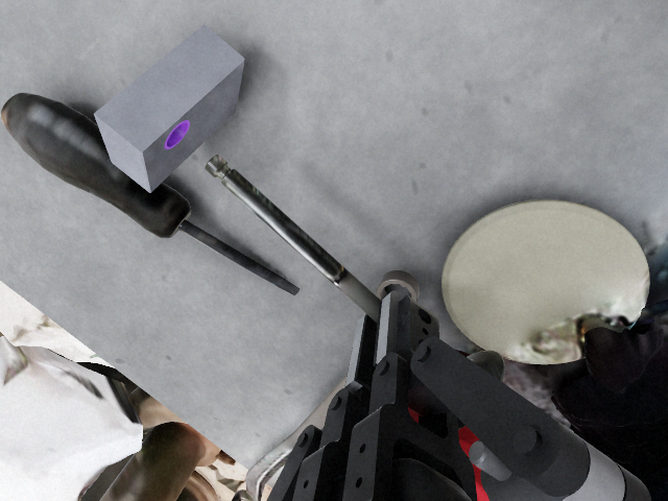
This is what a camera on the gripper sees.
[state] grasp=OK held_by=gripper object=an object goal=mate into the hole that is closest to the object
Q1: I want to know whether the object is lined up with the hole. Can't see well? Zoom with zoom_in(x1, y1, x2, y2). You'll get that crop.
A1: zoom_in(160, 100, 290, 230)
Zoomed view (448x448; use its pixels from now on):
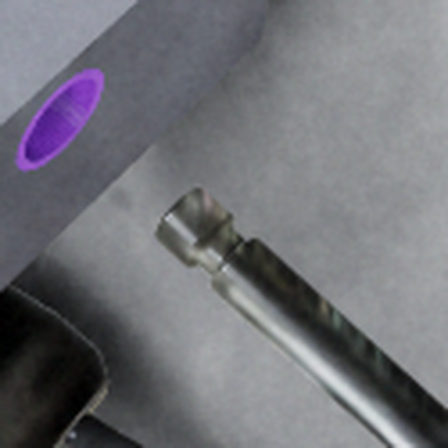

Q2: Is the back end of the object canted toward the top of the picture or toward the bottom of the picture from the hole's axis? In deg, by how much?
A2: Down, 2.7°

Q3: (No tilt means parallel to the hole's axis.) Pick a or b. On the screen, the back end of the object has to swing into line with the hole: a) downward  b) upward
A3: b

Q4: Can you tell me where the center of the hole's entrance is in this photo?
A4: (60, 120)

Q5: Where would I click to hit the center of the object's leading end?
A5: (178, 212)

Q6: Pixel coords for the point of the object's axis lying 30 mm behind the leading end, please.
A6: (376, 391)

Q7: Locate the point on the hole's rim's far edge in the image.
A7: (74, 131)

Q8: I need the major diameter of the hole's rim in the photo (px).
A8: 104 px

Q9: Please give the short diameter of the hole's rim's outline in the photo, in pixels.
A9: 37 px

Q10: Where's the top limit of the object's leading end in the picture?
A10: (201, 186)

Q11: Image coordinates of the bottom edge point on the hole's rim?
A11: (27, 160)

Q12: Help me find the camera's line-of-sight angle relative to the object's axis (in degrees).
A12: 74.7°

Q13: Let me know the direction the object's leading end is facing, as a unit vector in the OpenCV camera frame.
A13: [-0.74, -0.67, -0.05]

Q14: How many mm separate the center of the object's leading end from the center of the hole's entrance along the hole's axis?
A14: 16.5 mm

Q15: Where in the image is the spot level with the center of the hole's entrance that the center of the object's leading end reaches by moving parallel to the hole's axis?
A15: (62, 117)
